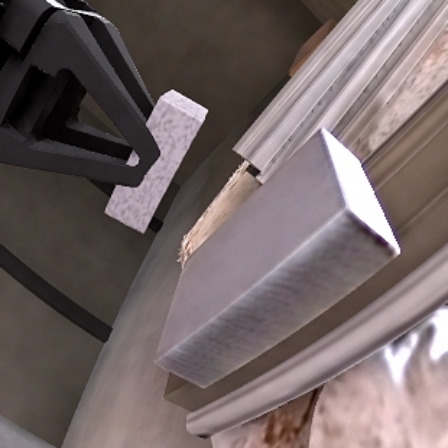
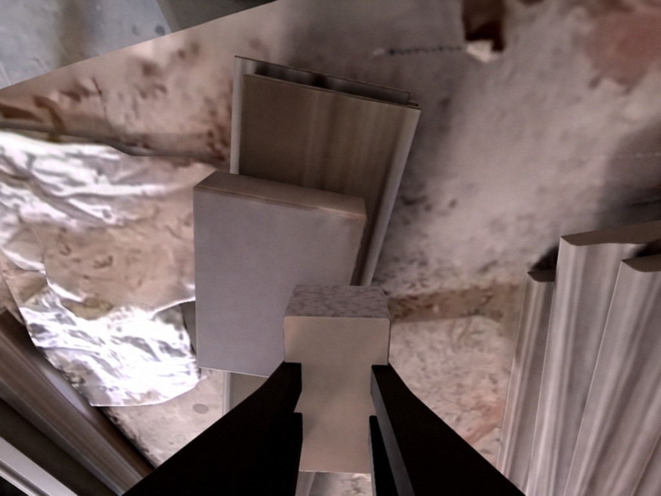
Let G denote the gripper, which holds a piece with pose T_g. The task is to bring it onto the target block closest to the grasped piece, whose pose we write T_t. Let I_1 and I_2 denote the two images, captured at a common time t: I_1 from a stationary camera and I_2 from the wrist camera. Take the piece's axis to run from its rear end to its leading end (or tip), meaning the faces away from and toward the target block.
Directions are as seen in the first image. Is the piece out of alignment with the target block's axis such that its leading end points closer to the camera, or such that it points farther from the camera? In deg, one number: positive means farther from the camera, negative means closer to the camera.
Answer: -4
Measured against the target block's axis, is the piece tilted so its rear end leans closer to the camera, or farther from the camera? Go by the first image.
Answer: Farther
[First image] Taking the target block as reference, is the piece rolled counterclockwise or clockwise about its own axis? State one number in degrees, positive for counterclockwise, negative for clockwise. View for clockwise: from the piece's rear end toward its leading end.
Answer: 11
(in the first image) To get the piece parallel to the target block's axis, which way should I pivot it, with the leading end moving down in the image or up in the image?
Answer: Down
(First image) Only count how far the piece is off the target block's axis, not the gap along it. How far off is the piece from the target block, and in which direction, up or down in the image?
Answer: 8.4 mm up
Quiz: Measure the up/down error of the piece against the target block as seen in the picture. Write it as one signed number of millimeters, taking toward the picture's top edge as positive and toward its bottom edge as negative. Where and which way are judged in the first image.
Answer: +8.4 mm
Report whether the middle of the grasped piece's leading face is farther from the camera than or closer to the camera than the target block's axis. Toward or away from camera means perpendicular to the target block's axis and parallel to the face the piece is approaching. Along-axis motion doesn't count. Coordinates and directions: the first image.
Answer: Farther
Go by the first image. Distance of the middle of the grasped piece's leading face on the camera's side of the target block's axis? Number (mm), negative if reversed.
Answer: -30.9
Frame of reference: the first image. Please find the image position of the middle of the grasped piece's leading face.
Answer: (175, 170)
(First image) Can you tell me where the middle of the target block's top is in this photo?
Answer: (238, 242)
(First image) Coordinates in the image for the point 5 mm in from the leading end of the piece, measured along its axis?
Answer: (166, 164)
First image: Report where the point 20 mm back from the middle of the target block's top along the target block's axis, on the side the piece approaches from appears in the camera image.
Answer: (197, 212)
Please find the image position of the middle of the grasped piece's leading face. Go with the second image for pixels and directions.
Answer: (337, 359)
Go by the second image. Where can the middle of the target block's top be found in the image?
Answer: (269, 304)
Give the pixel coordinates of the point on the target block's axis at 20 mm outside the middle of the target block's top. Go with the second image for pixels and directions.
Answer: (258, 335)
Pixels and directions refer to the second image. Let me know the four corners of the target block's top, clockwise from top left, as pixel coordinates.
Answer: (190, 185), (368, 218), (324, 388), (195, 367)
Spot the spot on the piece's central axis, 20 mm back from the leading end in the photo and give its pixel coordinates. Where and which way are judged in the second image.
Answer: (335, 401)
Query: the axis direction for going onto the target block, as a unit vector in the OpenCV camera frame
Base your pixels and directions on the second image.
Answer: [0.04, -0.48, 0.88]
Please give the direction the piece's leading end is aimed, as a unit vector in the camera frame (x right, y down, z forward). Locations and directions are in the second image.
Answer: [0.04, -0.30, 0.95]
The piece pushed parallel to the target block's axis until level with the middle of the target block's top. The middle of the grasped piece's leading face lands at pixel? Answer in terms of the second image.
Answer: (338, 301)
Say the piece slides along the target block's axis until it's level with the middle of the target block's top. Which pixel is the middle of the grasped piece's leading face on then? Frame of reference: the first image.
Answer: (232, 214)
